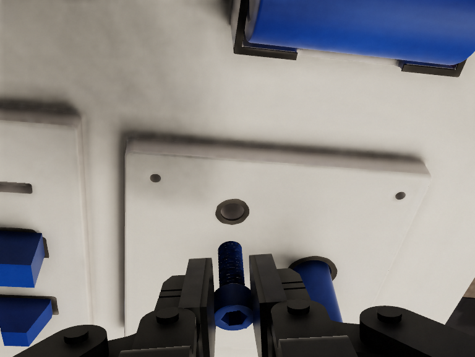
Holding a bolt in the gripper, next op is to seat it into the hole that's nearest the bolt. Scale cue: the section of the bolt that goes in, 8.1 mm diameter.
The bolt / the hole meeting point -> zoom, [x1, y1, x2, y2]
[130, 150, 310, 330]
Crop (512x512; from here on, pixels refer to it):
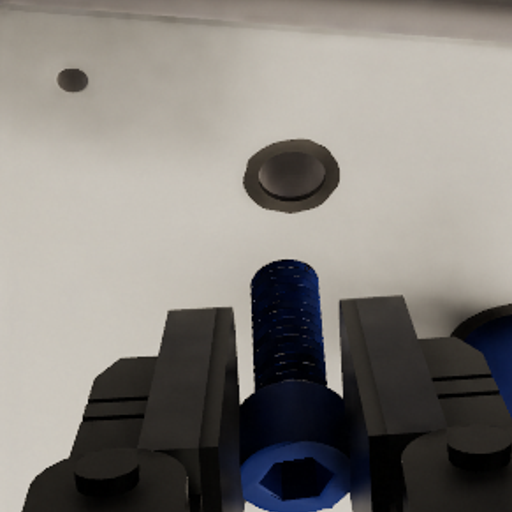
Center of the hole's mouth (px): [292, 177]
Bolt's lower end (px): [284, 280]
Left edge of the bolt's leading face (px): [250, 283]
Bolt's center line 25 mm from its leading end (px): [294, 452]
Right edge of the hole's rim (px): [325, 174]
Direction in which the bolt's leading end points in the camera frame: [-0.06, -0.62, 0.78]
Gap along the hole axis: 20 mm
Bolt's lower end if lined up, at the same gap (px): [300, 289]
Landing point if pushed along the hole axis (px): [277, 168]
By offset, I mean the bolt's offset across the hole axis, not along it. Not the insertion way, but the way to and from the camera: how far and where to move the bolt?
2 mm farther from the camera
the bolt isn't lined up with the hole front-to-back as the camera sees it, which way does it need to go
back, away from the camera
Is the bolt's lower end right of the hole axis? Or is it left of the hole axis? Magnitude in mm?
Left, 2 mm
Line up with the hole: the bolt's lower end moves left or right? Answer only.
Right
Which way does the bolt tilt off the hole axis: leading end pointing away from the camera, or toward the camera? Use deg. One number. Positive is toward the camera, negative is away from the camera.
0
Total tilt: 0 deg
